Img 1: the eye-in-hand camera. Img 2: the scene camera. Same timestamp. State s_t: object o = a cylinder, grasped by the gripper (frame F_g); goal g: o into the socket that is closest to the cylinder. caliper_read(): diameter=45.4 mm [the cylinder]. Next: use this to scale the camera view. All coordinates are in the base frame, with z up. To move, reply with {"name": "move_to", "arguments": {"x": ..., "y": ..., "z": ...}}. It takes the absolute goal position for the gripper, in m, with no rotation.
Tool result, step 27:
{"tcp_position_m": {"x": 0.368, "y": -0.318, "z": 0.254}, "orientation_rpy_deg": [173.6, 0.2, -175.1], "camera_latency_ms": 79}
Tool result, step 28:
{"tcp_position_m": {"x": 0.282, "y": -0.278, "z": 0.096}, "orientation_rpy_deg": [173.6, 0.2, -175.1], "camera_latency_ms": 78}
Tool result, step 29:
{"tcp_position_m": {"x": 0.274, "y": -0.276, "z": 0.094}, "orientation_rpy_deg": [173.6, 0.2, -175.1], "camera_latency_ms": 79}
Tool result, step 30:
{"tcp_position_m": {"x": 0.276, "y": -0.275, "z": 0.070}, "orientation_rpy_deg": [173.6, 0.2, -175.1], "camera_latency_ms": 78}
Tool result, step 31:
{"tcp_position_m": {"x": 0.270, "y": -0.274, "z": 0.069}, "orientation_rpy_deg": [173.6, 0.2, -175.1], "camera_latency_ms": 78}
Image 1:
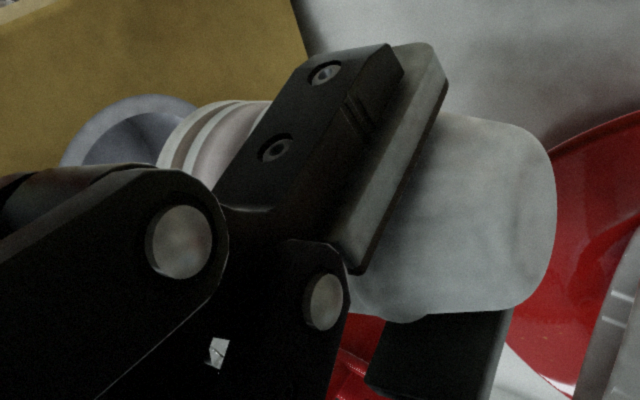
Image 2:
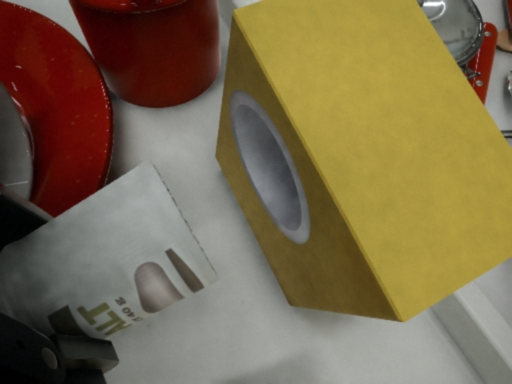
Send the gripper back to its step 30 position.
{"name": "move_to", "arguments": {"x": 0.276, "y": -0.275, "z": 0.070}}

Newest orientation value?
[173.6, 0.2, -175.1]

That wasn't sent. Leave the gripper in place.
{"name": "move_to", "arguments": {"x": 0.270, "y": -0.274, "z": 0.069}}
